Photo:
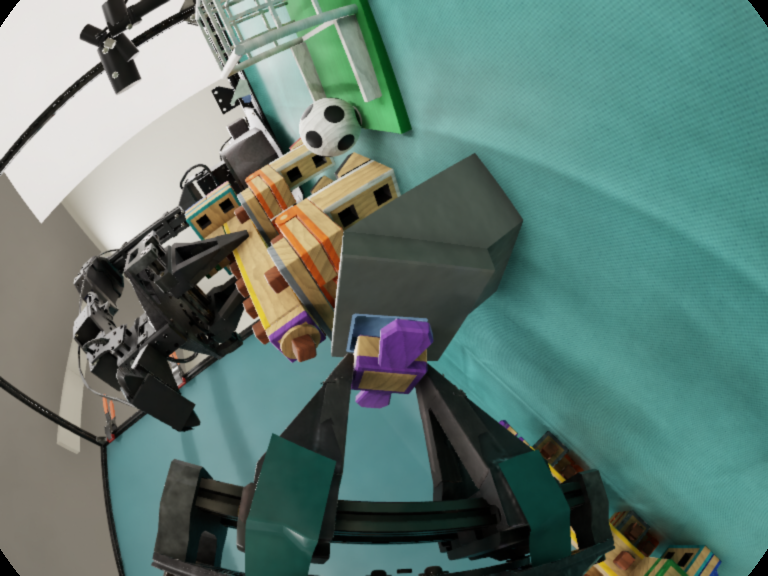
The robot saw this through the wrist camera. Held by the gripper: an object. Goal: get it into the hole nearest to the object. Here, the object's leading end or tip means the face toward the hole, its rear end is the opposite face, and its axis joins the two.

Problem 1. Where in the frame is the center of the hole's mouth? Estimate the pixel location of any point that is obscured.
(384, 336)

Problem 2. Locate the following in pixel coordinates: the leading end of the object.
(386, 352)

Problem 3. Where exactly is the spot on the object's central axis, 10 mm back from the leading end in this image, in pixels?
(386, 370)

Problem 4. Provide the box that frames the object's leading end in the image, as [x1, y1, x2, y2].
[351, 333, 426, 367]

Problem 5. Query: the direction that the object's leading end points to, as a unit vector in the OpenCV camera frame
[0.02, -0.79, 0.61]

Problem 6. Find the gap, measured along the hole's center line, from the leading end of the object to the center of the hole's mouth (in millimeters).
13.1

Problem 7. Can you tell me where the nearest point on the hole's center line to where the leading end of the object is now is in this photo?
(385, 358)

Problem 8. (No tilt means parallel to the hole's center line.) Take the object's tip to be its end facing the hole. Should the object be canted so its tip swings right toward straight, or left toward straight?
Left

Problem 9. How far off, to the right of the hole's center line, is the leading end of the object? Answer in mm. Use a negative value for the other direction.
+0.5

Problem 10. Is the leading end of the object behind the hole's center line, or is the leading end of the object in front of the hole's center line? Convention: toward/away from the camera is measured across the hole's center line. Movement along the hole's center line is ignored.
In front

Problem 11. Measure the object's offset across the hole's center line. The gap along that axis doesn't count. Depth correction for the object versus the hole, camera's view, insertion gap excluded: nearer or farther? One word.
farther

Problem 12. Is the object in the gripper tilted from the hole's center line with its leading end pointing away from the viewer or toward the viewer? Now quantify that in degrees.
3° toward
